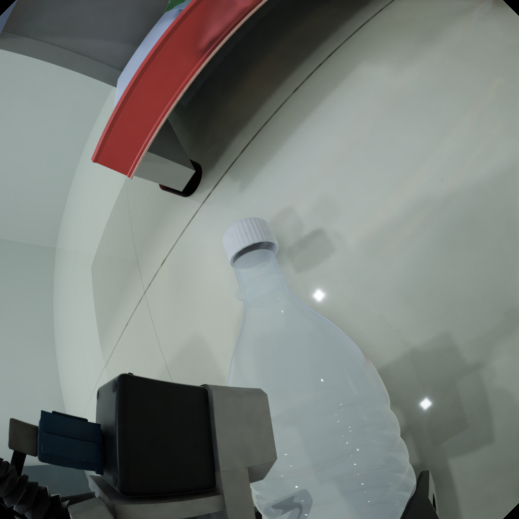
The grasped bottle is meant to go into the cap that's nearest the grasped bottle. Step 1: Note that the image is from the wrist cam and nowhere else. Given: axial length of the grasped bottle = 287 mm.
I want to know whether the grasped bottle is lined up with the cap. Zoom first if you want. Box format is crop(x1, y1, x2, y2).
crop(170, 160, 410, 400)
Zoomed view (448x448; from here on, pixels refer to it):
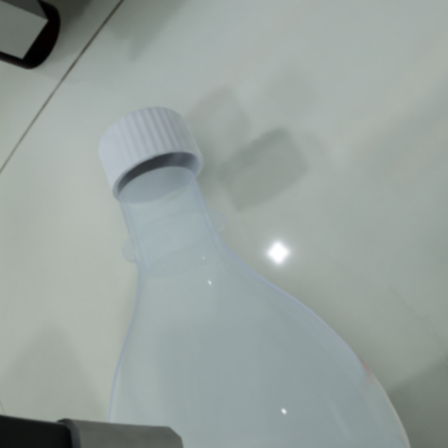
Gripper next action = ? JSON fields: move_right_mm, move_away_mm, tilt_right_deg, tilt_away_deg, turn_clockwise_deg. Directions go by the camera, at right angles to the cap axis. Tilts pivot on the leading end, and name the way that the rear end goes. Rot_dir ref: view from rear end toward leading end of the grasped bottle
{"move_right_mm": 1.8, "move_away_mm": -3.4, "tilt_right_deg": 2, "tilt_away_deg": 3, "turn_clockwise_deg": 0}
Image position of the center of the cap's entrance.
[158, 178]
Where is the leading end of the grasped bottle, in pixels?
[157, 190]
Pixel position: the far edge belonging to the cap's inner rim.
[165, 195]
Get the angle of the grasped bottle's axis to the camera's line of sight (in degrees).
62°
